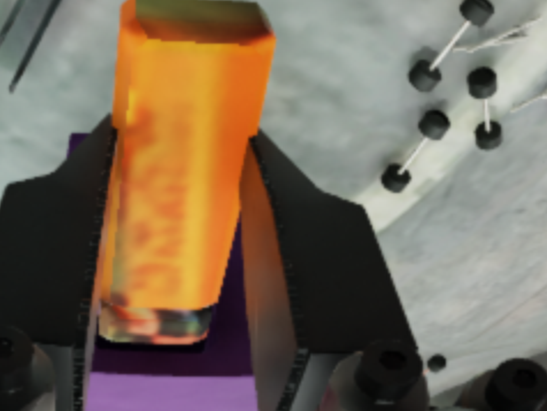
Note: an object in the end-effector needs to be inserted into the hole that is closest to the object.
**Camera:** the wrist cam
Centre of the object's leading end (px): x=151, y=329
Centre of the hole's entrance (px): x=153, y=324
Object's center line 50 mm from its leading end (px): x=176, y=169
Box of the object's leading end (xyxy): [100, 311, 202, 346]
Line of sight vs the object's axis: 35.8 degrees
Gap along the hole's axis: 1.6 mm
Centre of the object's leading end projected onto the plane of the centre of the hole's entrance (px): x=151, y=332
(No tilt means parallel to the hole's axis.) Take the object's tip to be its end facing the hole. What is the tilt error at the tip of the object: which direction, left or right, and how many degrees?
Left, 2.1°
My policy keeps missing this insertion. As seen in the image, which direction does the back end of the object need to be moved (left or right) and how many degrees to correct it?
Left, 2.1 degrees
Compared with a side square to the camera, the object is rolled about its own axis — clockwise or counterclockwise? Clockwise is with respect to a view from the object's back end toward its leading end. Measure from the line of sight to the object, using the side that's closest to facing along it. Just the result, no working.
Counterclockwise
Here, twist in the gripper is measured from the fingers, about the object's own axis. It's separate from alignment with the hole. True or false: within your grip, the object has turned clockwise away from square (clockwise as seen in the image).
False
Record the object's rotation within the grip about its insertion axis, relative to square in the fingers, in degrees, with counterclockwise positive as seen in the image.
+3.6°
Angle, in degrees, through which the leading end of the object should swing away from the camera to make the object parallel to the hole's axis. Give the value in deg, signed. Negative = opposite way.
6.8
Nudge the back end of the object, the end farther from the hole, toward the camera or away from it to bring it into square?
Toward the camera
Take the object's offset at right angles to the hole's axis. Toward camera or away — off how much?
2.4 mm toward the camera.
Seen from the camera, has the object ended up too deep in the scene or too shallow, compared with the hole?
Too shallow
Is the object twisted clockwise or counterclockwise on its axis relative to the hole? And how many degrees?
Counterclockwise, 2.1 degrees
